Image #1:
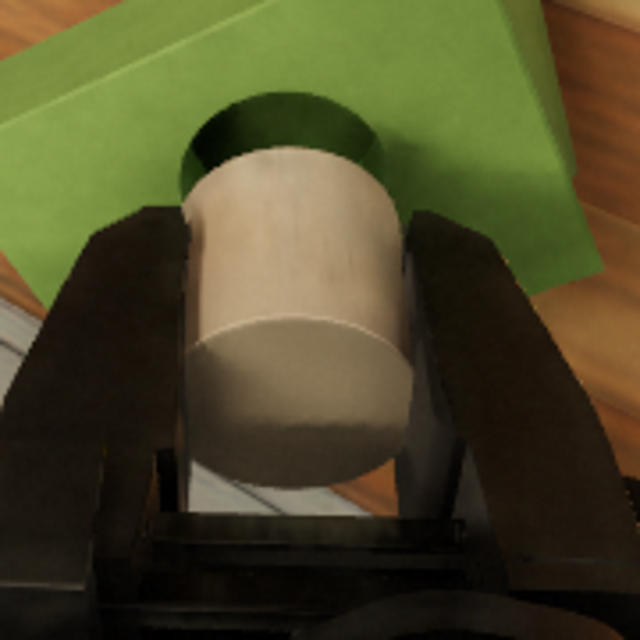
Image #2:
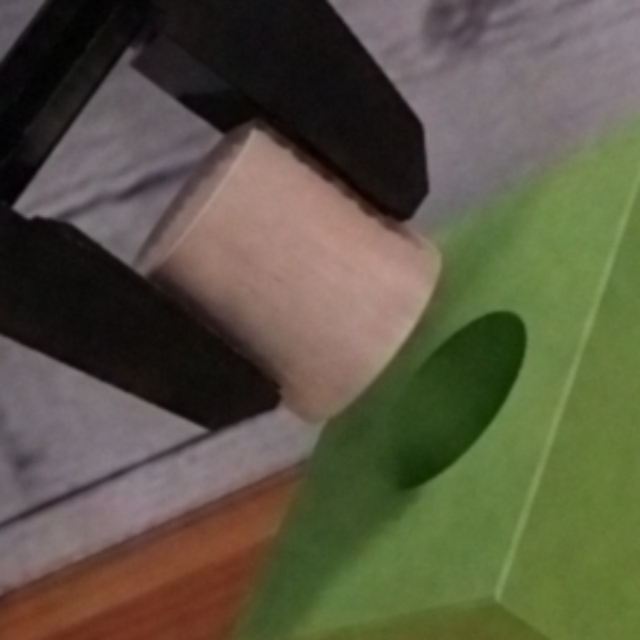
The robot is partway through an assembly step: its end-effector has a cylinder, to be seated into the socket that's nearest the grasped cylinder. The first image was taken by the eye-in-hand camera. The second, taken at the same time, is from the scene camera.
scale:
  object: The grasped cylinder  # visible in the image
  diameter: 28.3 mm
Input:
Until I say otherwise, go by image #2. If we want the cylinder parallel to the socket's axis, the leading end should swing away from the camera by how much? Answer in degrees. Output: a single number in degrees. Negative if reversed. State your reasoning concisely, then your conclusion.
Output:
Leading end at [371, 336]
20 mm back along its center line: [249, 243]
If it were straight, that would be at [251, 244]
The difference has a component of 2.8 px further from the camera
At about 1.97 px/mm, that's 2.8 / 1.97 = 1.4 mm
Its rear end leans asin(1.4 / 20) = 4° that way, so its leading end points nearer to the camera
Final answer: +4
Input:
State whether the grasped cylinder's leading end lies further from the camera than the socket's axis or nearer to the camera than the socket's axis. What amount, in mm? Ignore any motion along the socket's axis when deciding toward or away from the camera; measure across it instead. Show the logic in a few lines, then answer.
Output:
Image #2: leading end at [371, 336], socket at [448, 399]
Image #1: leading end at [286, 235], socket at [283, 184]
Let g be the gap along the axis, d the offset away from image #2's camera, and s the offset downward in image #2
s ≈ -0.3 mm
In image #2 it looks 12.9 mm out along the axis: 0.91 g + 0.42 d = 12.9
In image #1 it looks 6.6 mm out along the axis: 0.55 g + 0.81 d + 0.18 s = 6.6
Solving: g = 15.1 mm, d = -2.1 mm
Final answer: Nearer, 2.1 mm
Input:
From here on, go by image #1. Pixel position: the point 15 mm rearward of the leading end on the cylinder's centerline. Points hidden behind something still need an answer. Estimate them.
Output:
[288, 318]
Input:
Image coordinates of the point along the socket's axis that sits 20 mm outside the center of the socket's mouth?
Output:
[287, 272]
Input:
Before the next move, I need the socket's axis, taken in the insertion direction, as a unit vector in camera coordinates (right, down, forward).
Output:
[0.06, -0.60, 0.80]
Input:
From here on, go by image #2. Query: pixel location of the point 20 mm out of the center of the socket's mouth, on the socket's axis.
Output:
[337, 313]
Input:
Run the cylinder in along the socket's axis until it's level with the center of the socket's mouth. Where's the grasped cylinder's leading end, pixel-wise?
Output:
[455, 401]
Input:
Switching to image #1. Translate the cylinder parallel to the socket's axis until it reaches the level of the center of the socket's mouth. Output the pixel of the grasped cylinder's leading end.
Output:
[284, 170]
